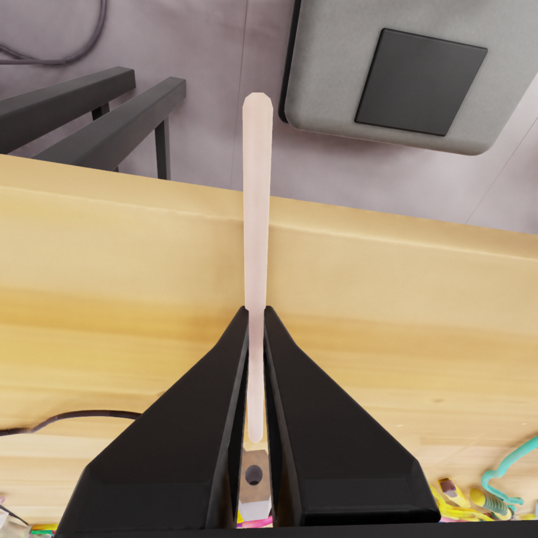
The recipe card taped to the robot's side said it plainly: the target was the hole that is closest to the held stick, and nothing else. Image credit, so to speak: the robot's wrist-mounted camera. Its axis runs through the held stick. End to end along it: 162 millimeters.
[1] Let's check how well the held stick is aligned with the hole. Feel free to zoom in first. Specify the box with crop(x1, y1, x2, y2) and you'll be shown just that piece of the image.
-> crop(210, 390, 320, 500)
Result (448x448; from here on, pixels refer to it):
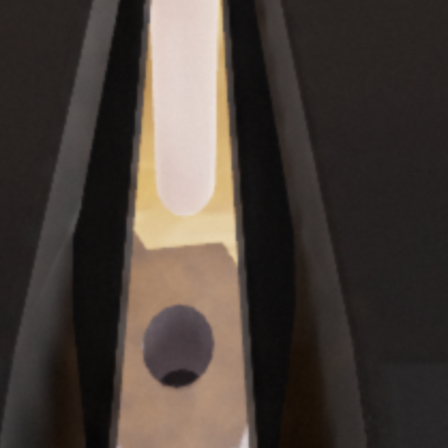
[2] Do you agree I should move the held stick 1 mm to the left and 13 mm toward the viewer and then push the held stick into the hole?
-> No. Tilt the held stick's back end 6.6° toward the viewer, pivoting on its leading end. Then make that move, and slide it straight in.
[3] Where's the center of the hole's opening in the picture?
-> [178, 345]
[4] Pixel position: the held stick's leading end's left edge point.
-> [161, 198]
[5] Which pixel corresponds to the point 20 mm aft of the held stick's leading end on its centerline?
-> [186, 113]
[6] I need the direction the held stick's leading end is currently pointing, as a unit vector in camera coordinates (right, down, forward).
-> [-0.03, 0.84, 0.54]
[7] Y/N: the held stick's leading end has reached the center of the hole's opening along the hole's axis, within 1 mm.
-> no
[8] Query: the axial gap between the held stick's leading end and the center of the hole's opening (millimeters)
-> 13
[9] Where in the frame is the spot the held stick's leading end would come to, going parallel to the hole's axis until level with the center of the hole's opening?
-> [186, 235]
